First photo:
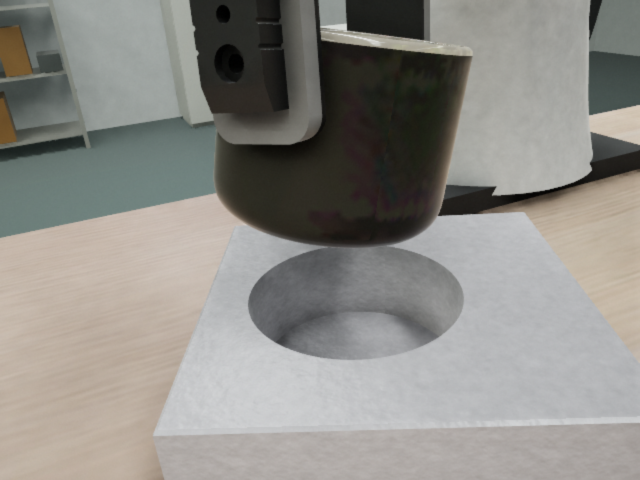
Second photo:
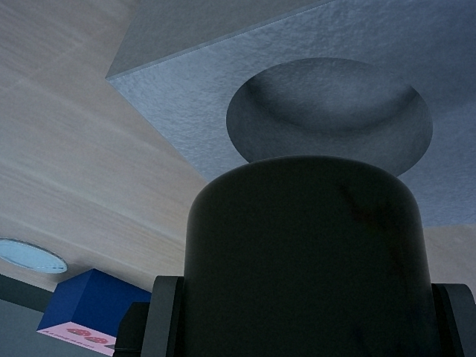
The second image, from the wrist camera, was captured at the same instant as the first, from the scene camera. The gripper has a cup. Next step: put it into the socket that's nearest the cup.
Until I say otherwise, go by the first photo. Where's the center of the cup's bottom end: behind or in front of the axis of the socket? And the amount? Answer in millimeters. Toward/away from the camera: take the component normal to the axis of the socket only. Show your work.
The first photo: leading end at (324,213), socket at (354,292)
The second photo: leading end at (299,198), socket at (324,135)
Let g be the gap along the axis, d the offset away from the first photo's camera, and s the offset to the right in the first photo
s ≈ -6.9 mm
In the first photo it looks 20.8 mm out along the axis: 0.85 g + 0.53 d + 0.01 s = 20.8
In the second photo it looks -4.8 mm across the axis (right is positive): 0.9 d + 0.43 s = -4.8
Solving: g = 25.8 mm, d = -2.0 mm
Answer: 2.0 mm in front
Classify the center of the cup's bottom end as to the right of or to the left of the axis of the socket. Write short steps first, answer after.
Leading end at (324,213), socket at (354,292)
Gap along the axis ≈ 25.9 mm
Pushed straight in, it lands at (330,297)
Its miss has a component of 24.5 px to the left
Scale that way ≈ 3.54 px/mm
Offset = 24.5 / 3.54 = 6.9 mm
Answer: left
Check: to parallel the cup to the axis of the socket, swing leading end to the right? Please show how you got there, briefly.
Leading end at (324,213)
30 mm back along its center line: (339,95)
If it were straight, that would be at (316,96)
The difference has a component of 22.7 px to the right
At about 4.21 px/mm, that's 22.7 / 4.21 = 5.4 mm
Its tail end leans asin(5.4 / 30) = 10° that way, so its leading end points to the left
Answer: yes
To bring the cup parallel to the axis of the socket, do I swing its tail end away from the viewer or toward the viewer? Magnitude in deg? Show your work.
If it were straight, the cup would be seen about 66° from end-on
It's seen about 71° from end-on
Its tail end leans 71 - 66 = 5° away from the viewer, so its leading end points toward the viewer
Answer: 5° toward
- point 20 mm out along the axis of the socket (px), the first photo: (351,228)
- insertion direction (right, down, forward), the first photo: [0.07, 0.89, 0.44]
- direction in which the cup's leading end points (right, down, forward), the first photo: [-0.12, 0.92, 0.38]
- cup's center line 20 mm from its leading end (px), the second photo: (303,274)
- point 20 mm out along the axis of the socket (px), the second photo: (319,192)
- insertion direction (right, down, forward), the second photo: [0.17, -0.83, 0.54]
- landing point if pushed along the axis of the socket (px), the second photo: (308,122)
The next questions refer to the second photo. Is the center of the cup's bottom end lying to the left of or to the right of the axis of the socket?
left
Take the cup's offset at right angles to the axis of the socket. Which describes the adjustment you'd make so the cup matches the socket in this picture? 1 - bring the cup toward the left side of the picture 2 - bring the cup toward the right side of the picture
2
